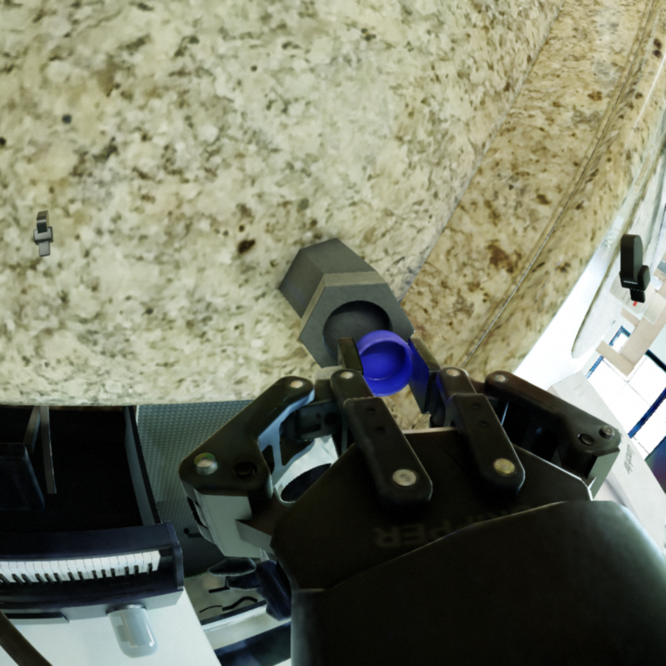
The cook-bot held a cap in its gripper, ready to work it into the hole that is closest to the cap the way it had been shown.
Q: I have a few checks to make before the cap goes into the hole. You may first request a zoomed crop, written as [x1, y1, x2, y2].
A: [290, 270, 470, 450]
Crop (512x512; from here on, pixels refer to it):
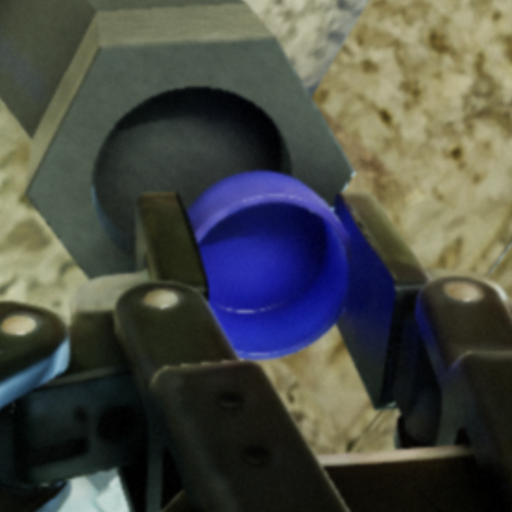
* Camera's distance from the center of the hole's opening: 17.3 cm
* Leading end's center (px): [252, 243]
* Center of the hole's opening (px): [192, 183]
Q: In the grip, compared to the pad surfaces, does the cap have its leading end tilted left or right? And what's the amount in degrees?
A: 0°
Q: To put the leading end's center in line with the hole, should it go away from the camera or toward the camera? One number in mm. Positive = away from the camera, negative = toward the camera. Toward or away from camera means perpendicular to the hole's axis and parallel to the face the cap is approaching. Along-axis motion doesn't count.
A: -13
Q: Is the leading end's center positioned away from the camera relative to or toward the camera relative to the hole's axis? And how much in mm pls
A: Away, 13 mm
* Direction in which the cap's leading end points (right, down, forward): [-0.05, -0.31, 0.95]
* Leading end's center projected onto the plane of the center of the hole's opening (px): [248, 233]
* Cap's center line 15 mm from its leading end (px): [268, 277]
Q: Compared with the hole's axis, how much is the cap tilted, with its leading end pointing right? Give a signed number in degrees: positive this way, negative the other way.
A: -2
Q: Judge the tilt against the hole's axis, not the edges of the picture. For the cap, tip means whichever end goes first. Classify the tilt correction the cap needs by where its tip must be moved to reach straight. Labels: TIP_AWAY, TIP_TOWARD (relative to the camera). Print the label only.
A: TIP_TOWARD
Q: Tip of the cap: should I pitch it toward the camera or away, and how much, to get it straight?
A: Toward, 3°
